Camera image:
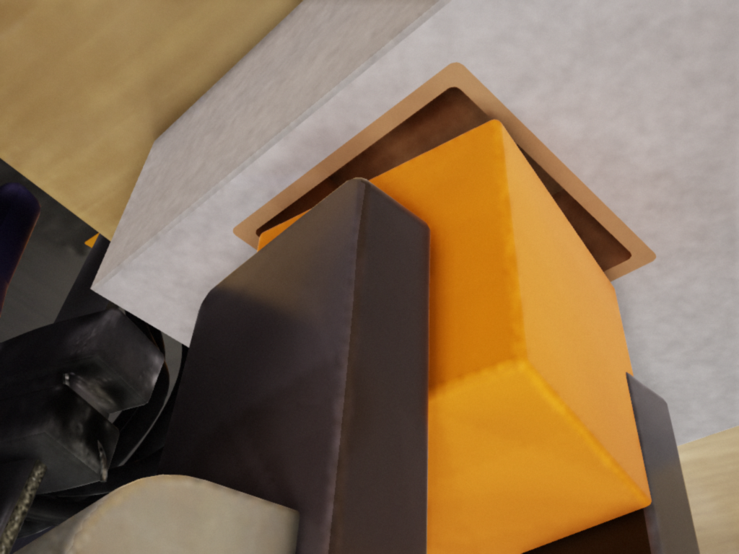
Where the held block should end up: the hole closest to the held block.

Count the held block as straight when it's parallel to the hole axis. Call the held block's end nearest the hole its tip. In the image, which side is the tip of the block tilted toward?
Left

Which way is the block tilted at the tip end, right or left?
Left

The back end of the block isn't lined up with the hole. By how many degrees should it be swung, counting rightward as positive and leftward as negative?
-3.6°

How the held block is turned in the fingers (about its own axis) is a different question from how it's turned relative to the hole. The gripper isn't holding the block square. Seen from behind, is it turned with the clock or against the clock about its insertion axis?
It's turned with the clock.

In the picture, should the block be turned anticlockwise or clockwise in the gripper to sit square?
anticlockwise

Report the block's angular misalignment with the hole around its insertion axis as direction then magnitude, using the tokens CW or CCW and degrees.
CW 11.2

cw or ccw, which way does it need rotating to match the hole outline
ccw
